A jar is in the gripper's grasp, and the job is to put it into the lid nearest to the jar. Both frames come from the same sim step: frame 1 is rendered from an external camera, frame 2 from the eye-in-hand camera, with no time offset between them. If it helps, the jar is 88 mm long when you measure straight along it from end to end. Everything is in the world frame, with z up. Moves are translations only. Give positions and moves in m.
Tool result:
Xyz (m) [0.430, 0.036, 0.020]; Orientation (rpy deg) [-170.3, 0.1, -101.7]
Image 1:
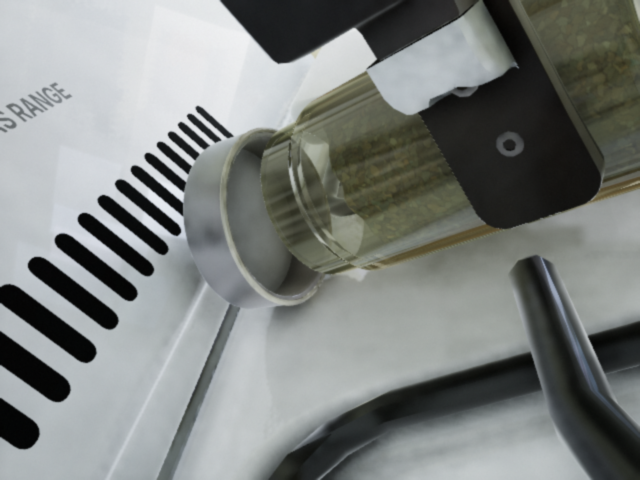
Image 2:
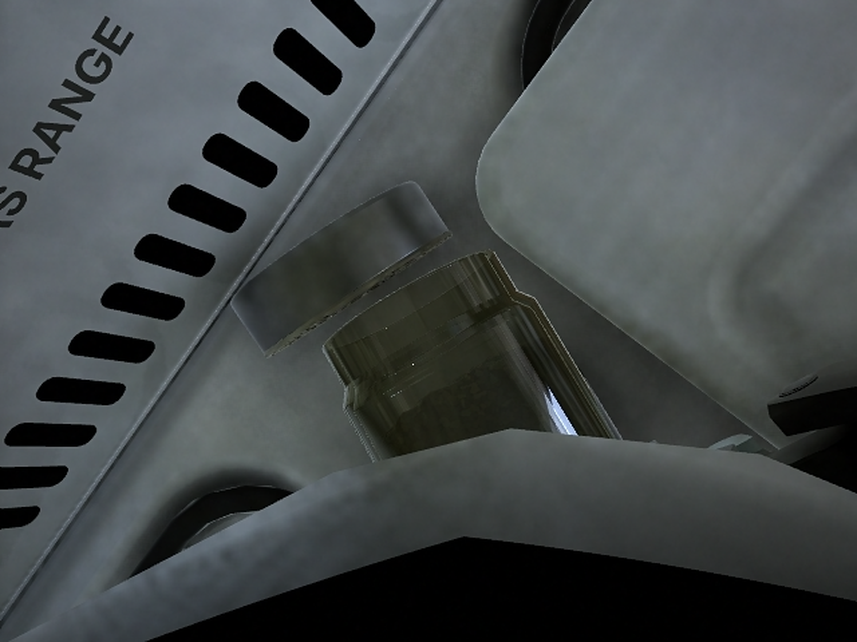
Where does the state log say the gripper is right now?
[0.430, 0.036, 0.020]

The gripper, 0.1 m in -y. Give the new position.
[0.430, -0.064, 0.020]
